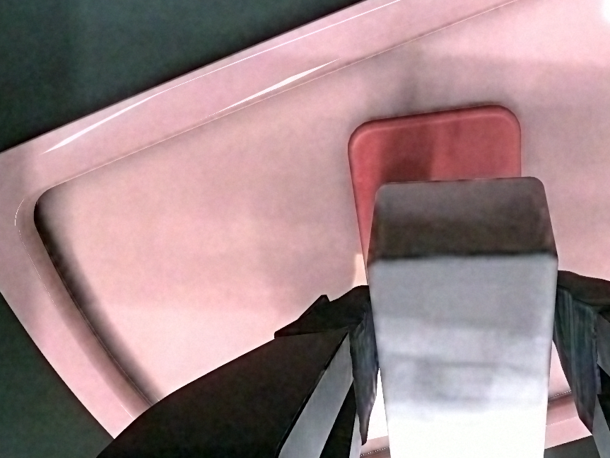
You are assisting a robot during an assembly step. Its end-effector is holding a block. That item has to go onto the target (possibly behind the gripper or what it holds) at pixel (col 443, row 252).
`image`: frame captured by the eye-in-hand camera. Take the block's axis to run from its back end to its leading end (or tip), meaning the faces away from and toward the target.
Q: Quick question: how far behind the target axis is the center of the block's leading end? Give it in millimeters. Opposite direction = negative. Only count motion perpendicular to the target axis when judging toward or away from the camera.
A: -8
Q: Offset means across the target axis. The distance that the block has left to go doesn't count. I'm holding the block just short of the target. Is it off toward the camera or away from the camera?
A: It's off toward the camera.
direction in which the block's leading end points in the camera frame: [0.07, -0.62, 0.78]
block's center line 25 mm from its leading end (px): (465, 405)
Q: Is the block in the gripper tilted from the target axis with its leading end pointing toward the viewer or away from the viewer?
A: toward
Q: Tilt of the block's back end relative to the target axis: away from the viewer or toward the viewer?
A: away
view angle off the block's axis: 43 deg
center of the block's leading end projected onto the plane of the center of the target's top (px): (440, 227)
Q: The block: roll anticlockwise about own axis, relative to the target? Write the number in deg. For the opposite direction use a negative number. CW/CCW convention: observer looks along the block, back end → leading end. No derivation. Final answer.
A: -1
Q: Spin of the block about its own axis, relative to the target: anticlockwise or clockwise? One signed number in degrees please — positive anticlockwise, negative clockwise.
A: -1
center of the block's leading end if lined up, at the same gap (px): (465, 342)
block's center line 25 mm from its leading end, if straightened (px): (482, 396)
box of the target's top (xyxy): [342, 104, 524, 370]
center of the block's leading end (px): (462, 315)
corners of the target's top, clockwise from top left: (342, 128), (522, 104), (524, 352), (379, 370)
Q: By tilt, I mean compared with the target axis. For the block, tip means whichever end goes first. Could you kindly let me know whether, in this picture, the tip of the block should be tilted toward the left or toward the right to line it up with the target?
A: The tip should be tilted toward the left.
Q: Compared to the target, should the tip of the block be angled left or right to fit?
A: Left.
